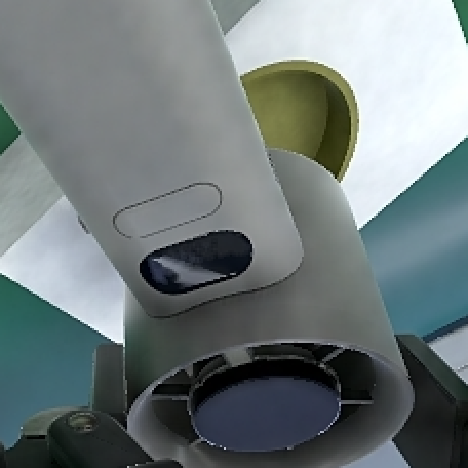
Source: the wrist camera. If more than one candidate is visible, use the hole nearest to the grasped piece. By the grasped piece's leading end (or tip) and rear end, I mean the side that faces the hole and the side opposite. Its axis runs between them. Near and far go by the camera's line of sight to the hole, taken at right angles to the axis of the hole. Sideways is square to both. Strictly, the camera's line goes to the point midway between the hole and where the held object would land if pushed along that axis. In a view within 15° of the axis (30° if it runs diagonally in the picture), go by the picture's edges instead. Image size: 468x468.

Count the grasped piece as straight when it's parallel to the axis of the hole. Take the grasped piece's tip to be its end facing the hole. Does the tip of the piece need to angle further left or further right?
Further left

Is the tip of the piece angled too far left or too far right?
Too far right

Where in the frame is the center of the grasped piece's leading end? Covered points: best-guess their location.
(234, 233)

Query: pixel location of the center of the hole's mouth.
(256, 175)

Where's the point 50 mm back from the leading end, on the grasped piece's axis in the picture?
(264, 408)

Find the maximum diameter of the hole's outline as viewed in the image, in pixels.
231 px

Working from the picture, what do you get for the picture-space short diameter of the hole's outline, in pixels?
147 px

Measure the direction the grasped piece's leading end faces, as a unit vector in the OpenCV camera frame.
[-0.03, -0.79, 0.61]

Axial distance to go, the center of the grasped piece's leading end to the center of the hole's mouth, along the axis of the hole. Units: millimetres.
15 mm

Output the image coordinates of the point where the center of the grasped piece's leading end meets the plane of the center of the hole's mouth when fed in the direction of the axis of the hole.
(205, 200)
